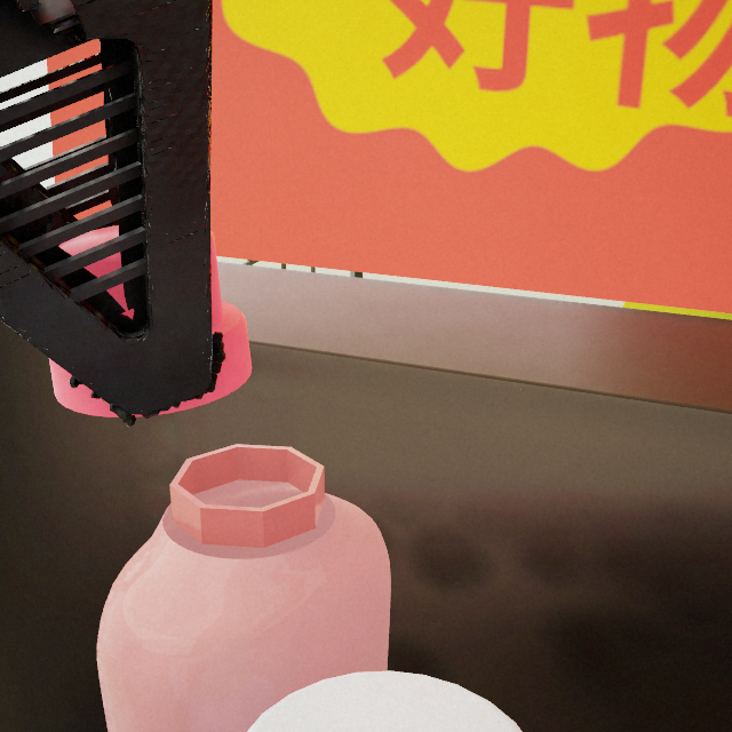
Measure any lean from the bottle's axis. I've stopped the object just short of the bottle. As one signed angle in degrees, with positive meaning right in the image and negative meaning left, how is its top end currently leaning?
-3.4°

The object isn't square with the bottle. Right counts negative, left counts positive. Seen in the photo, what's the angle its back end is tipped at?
3.4°

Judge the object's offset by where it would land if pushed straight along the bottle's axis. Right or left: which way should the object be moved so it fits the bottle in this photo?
right
